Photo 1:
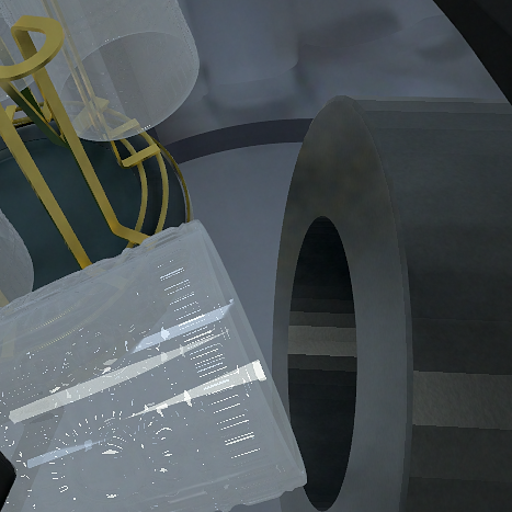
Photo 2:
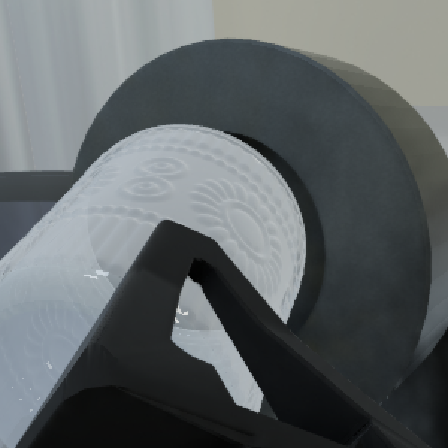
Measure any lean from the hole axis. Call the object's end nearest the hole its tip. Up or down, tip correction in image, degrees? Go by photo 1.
Down 23.5°
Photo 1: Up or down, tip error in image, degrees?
Up 23.5°
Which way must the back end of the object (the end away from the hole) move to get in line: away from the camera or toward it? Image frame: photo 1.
Toward it
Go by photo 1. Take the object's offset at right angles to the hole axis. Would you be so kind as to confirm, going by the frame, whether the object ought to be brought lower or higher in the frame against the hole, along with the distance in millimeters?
Lower, 2.8 mm
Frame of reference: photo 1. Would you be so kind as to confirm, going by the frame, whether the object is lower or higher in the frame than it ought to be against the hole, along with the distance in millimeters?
Higher, 2.8 mm
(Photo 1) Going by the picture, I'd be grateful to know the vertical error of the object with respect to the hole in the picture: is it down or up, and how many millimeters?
Up, 2.8 mm
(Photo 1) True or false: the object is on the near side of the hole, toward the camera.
True
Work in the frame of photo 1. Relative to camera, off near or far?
Near
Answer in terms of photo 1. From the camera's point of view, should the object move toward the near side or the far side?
Toward the far side.
